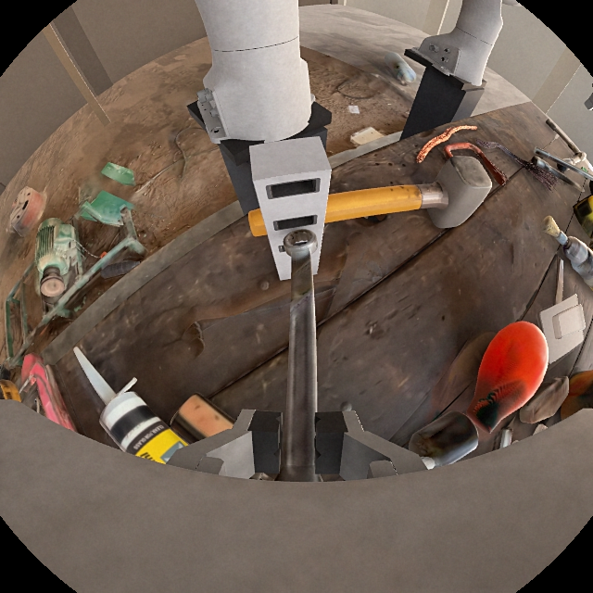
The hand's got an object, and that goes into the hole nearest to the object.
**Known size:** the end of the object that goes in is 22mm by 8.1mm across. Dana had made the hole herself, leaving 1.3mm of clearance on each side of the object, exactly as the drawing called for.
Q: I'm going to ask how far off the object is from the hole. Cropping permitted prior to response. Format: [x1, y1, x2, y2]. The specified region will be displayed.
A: [210, 150, 380, 320]
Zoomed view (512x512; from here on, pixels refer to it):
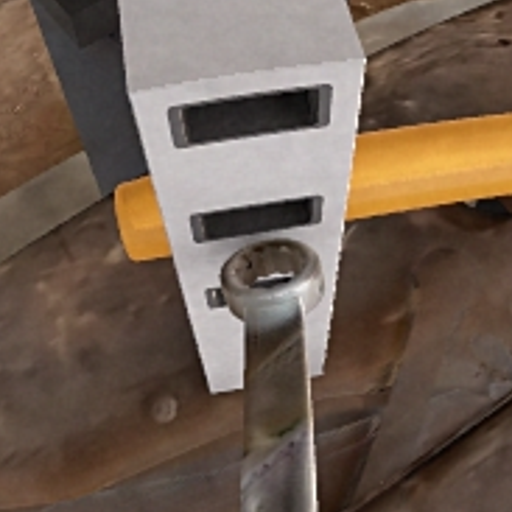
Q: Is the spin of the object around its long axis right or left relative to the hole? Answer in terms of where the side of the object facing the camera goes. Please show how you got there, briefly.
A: Across its leading end, its midline runs from (247,256) to (294,248)
Matched to the hole, that would run from (247,253) to (294,251)
So it's rolled about 9° left
Answer: left
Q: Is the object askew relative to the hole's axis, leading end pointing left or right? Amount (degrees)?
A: right, 7°
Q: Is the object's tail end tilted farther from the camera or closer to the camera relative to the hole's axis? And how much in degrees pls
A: closer, 27°
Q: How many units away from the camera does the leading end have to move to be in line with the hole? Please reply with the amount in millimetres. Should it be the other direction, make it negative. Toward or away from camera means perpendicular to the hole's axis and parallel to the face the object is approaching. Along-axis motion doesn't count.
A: -8.1
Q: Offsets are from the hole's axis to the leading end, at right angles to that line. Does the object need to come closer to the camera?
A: Yes.
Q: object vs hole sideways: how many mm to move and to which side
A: 1.5 mm, left
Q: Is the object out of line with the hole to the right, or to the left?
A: right
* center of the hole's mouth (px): (257,219)
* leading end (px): (270,252)
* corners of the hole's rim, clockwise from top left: (199,215), (313,197), (311,223), (203,240)
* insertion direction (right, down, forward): [-0.17, -0.95, 0.25]
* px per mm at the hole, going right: 4.6
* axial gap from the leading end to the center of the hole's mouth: 4.5 mm
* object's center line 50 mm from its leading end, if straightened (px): (312,464)
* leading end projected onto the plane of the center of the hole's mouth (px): (267,235)
